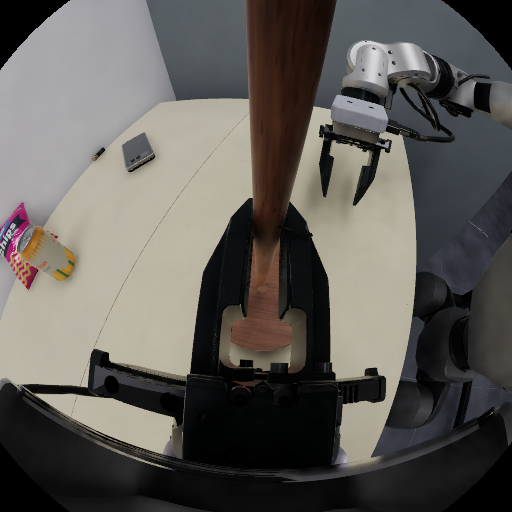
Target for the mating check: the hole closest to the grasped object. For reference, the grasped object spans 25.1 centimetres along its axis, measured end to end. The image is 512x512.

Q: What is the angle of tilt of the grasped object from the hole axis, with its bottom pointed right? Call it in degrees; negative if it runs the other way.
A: -3
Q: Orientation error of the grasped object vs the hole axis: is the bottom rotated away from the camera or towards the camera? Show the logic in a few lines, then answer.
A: Bottom at [261, 280]
50 mm back along its center line: [262, 271]
If it were straight, that would be at [257, 260]
The difference has a component of 11.5 px towards the camera
At about 1.06 px/mm, that's 11.5 / 1.06 = 10.8 mm
Its rear end leans asin(10.8 / 50) = 12° that way, so its bottom points away from the camera
So: Away
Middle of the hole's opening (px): [262, 286]
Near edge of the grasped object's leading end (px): [262, 286]
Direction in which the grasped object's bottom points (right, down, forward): [0.01, 0.26, 0.96]
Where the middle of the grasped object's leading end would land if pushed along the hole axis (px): [262, 287]
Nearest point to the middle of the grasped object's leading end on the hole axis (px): [261, 280]
